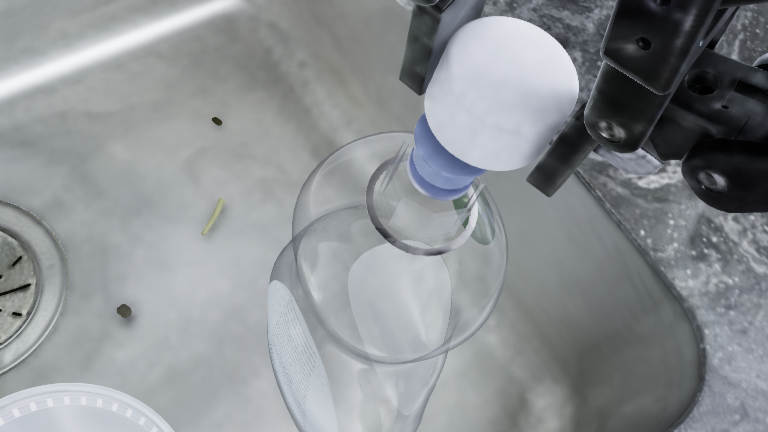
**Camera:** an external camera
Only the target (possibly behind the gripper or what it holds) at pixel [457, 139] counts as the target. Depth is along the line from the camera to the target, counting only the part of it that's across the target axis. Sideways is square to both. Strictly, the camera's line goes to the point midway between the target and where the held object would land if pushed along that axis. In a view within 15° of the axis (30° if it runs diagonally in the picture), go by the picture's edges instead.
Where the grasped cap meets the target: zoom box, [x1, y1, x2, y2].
[370, 30, 580, 240]
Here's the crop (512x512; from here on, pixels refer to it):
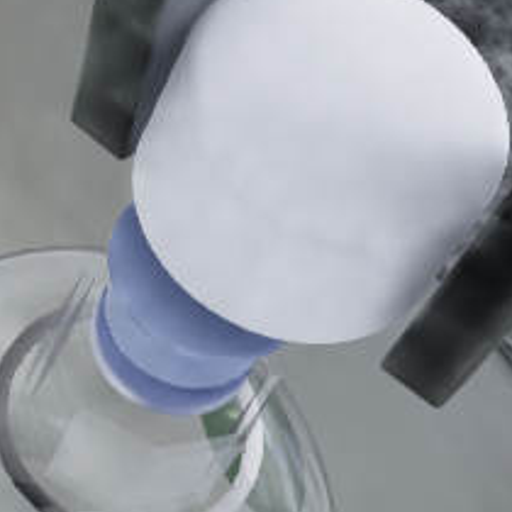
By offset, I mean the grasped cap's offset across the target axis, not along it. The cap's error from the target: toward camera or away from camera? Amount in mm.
Away from camera, 9.8 mm.
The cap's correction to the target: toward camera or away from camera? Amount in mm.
Toward camera, 9.8 mm.
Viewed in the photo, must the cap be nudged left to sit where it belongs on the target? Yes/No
Yes
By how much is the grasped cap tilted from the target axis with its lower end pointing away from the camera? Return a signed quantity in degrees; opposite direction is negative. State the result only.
-0.7
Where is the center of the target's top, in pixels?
(212, 266)
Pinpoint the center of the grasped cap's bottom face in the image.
(288, 204)
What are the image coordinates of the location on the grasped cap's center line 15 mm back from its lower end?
(341, 112)
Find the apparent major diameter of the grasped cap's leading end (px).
323 px
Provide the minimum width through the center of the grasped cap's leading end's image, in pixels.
251 px
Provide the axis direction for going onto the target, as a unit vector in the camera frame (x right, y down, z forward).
[-0.20, 0.43, 0.88]
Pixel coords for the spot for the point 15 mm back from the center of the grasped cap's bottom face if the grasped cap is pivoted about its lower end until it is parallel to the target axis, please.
(341, 113)
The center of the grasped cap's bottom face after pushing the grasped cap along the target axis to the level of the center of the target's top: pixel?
(282, 213)
